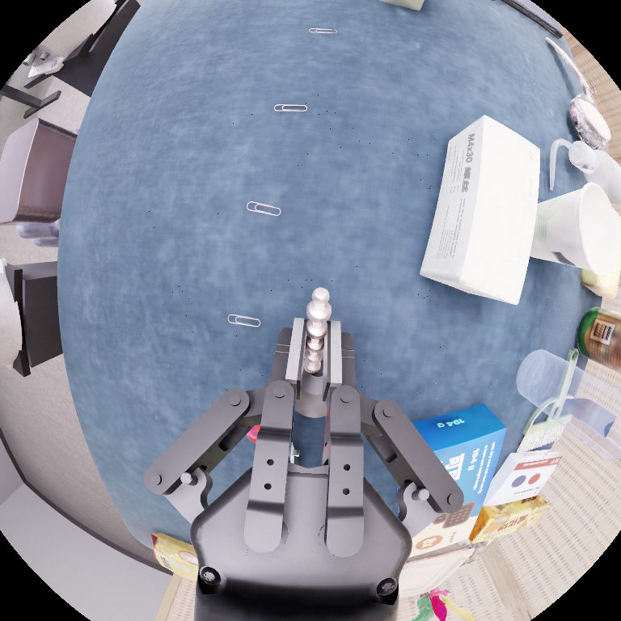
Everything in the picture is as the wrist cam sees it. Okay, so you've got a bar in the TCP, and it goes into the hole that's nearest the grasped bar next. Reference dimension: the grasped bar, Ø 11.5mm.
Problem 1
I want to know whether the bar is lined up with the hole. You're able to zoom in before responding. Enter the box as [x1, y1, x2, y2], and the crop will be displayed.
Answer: [260, 300, 360, 400]
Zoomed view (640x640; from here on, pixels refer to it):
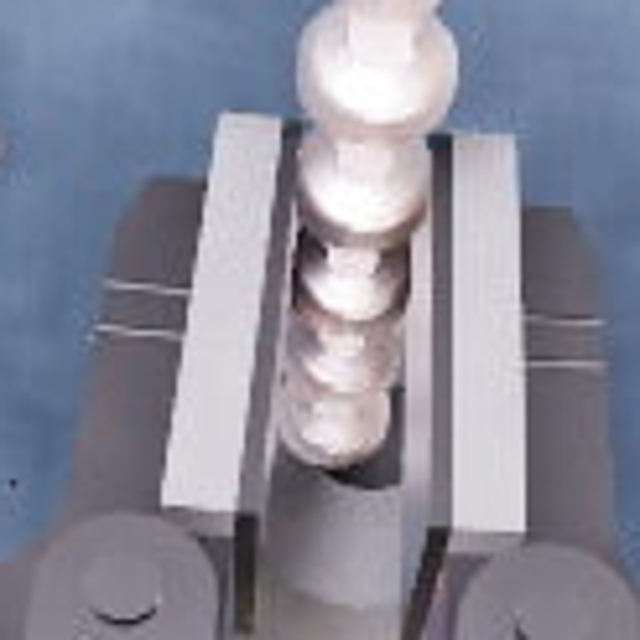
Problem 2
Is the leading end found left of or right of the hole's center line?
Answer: Left
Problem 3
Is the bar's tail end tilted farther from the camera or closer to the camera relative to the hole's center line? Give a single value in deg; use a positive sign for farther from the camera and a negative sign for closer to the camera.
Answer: -12
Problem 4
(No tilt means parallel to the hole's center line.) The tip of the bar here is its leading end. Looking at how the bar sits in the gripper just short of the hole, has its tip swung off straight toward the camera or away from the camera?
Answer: Its tip has swung 12° away from the camera.
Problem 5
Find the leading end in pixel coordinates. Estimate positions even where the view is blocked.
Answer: (332, 419)
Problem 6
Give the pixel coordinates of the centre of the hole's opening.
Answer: (370, 433)
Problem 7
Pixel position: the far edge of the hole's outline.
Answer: (376, 379)
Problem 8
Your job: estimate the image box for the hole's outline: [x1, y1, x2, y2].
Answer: [303, 379, 437, 489]
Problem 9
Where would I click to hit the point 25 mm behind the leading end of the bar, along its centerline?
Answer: (345, 316)
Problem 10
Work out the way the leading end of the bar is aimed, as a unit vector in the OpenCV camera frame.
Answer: [-0.04, 0.57, 0.82]
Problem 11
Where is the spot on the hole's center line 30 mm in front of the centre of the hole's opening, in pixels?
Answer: (393, 257)
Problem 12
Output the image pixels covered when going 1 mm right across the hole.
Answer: 9.3
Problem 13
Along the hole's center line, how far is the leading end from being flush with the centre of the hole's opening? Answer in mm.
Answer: 4.2 mm
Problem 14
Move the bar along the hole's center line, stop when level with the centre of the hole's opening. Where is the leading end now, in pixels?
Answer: (329, 441)
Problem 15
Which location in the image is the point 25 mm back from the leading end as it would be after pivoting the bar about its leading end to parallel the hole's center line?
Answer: (346, 271)
